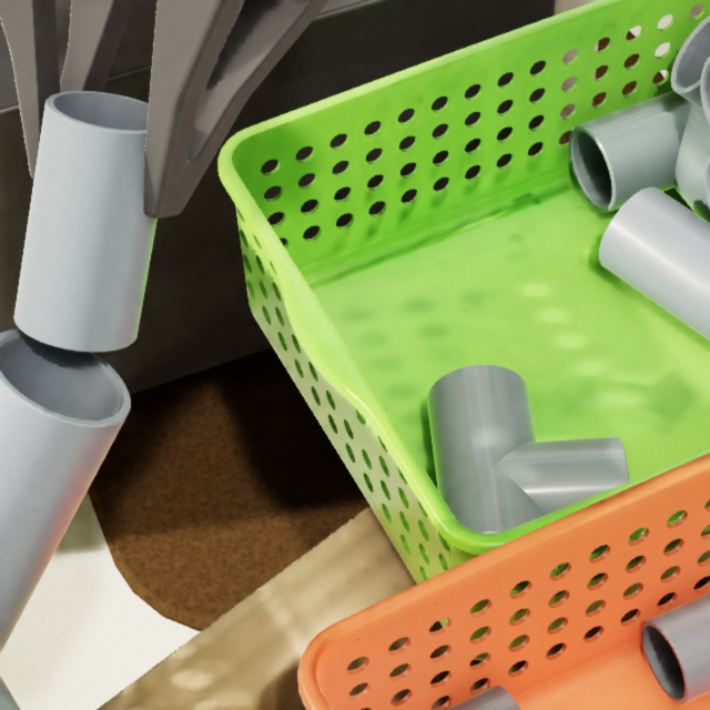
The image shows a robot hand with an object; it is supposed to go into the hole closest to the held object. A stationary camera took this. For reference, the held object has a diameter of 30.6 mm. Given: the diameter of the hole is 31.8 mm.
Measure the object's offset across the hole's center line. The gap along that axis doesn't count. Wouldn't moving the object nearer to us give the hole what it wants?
Yes
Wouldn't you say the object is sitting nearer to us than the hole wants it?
No
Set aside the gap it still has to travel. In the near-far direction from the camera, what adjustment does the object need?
Move it nearer the camera.
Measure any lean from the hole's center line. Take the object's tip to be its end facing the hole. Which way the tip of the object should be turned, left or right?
It should be turned to the left.
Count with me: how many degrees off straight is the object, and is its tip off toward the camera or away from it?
5 degrees, toward the camera.
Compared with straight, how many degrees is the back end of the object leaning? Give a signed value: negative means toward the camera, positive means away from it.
+5°
